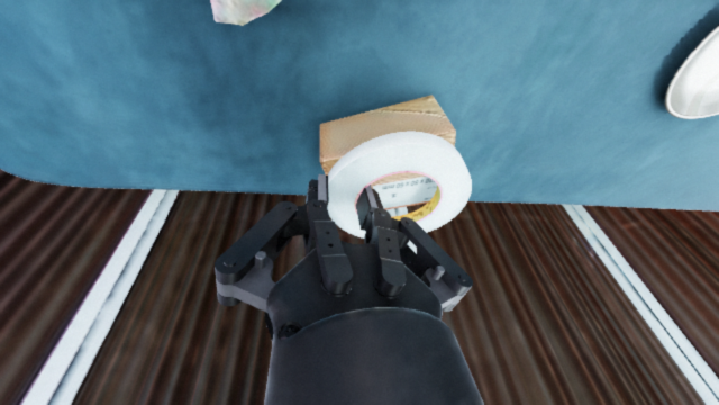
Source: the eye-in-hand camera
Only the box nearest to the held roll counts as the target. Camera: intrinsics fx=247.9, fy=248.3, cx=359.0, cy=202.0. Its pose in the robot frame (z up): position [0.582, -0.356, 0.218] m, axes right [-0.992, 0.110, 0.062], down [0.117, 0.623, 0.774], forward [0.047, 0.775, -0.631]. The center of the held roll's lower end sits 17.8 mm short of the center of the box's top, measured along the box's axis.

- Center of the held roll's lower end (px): (395, 192)
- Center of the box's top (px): (391, 182)
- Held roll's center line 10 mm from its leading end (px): (396, 201)
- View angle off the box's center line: 47°
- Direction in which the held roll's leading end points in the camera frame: [-0.04, -0.79, 0.61]
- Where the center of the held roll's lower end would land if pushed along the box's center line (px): (392, 177)
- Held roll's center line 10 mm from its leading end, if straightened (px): (397, 201)
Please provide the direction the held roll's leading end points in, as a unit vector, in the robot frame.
[-0.02, -0.03, -1.00]
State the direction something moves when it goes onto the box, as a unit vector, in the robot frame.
[0.00, 0.00, -1.00]
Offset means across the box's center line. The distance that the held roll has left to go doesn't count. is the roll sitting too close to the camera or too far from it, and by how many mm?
too close to the camera, 6.2 mm
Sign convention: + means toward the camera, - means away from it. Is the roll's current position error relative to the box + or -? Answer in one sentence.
The error is +.
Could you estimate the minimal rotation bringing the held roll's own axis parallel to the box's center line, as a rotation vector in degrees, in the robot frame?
[2, -1, 0]
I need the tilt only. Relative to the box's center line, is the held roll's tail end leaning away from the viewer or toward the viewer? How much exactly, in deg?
Away, 2°
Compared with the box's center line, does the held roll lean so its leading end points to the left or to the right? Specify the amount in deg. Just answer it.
Right, 2°
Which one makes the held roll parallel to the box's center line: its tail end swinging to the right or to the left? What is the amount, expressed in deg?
Right, 2°
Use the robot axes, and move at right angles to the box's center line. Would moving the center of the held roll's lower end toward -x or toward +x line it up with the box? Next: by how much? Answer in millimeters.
+x, 0.7 mm
